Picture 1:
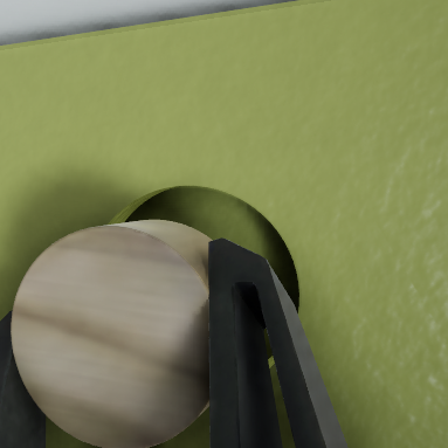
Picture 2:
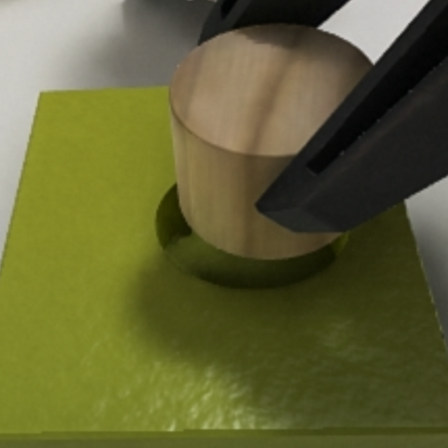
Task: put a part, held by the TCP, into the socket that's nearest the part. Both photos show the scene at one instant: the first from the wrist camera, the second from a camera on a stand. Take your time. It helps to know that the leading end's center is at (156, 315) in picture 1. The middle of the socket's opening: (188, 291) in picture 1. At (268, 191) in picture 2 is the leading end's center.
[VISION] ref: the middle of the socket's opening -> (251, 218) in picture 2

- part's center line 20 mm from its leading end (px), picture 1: (113, 336)
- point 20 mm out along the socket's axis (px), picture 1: (162, 311)
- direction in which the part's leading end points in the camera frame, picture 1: [0.43, -0.02, 0.90]
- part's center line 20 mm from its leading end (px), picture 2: (272, 92)
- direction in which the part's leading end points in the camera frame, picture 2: [0.08, 0.55, 0.83]
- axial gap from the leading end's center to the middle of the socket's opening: 9 mm
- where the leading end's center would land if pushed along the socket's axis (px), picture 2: (265, 231)
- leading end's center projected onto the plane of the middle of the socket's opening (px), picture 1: (168, 306)
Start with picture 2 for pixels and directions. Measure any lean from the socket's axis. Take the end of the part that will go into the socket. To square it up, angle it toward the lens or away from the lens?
Toward the lens
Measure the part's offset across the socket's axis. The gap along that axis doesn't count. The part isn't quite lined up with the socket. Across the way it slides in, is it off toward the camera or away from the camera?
toward
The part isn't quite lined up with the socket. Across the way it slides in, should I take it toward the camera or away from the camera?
away
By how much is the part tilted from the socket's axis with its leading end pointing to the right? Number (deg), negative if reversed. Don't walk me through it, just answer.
+1
